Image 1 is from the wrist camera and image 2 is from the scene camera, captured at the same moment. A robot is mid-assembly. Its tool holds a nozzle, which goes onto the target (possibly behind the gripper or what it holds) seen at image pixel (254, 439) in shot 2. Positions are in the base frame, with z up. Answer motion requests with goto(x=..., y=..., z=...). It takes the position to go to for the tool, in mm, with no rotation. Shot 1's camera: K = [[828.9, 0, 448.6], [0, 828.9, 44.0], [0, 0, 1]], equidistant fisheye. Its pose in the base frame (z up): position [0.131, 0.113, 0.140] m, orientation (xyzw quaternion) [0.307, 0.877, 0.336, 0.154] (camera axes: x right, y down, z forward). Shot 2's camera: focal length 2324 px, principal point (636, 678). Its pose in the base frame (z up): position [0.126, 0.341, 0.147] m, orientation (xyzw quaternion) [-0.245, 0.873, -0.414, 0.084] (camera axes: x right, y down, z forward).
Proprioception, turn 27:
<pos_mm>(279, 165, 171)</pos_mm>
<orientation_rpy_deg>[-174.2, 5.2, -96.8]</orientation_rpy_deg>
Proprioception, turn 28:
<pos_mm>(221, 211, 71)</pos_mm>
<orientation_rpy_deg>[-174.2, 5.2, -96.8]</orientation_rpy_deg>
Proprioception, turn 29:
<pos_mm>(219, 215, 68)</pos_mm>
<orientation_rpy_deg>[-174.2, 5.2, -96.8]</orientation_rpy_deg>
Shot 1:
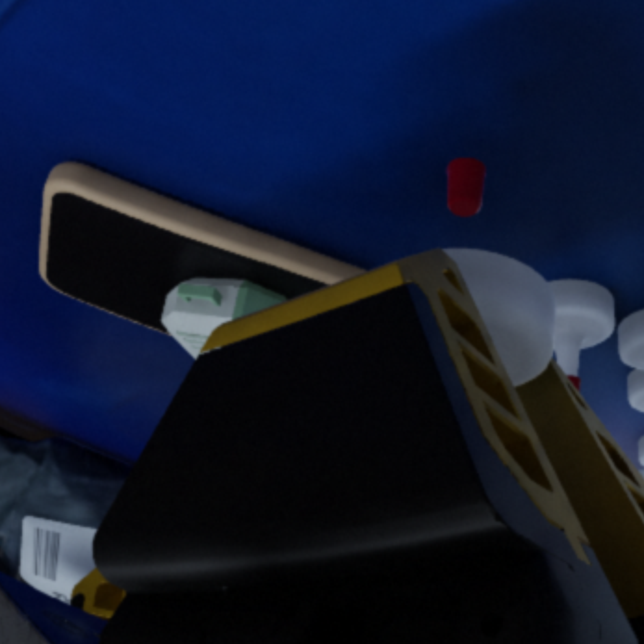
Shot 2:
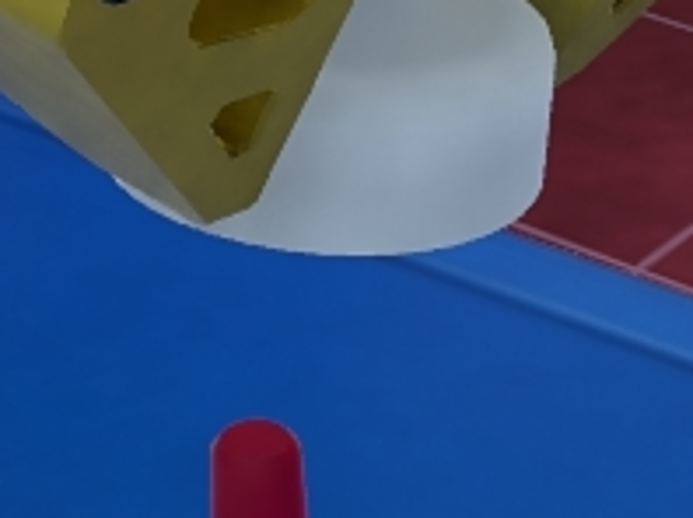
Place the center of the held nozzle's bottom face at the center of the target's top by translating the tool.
goto(x=224, y=218, z=43)
